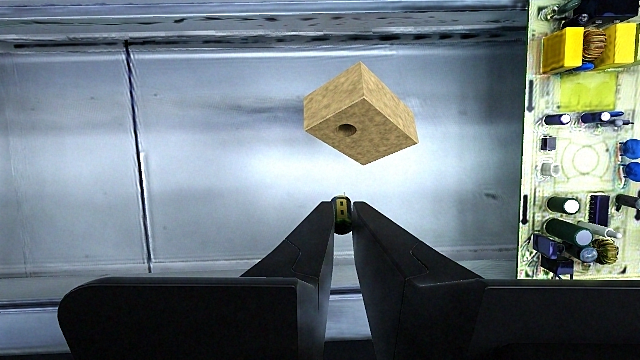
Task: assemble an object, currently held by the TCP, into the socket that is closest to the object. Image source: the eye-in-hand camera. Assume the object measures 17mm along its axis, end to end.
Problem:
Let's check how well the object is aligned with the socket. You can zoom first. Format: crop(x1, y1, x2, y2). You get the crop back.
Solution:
crop(240, 60, 420, 240)
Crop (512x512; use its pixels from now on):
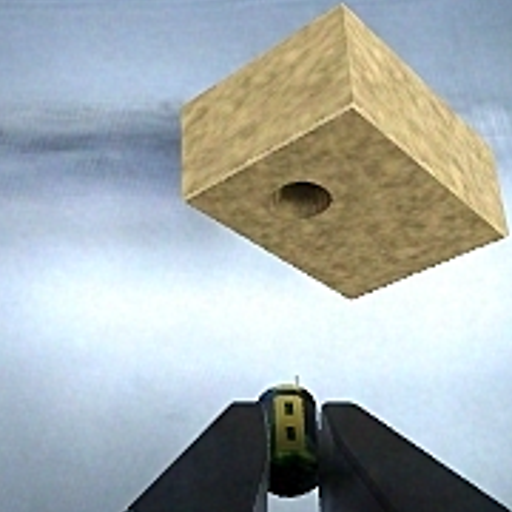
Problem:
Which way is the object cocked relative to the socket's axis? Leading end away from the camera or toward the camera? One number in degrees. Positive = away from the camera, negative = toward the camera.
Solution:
+26
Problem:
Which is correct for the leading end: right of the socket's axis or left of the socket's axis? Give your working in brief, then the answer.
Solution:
Leading end at x=284, y=386, socket at x=299, y=201
Gap along the axis ≈ 30.8 mm
Pushed straight in, it lands at x=273, y=203
Its miss has a component of 26.0 px left
Scale that way ≈ 6.49 px/mm
Offset = 26.0 / 6.49 = 4.0 mm
Answer: left
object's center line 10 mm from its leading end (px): x=287, y=436
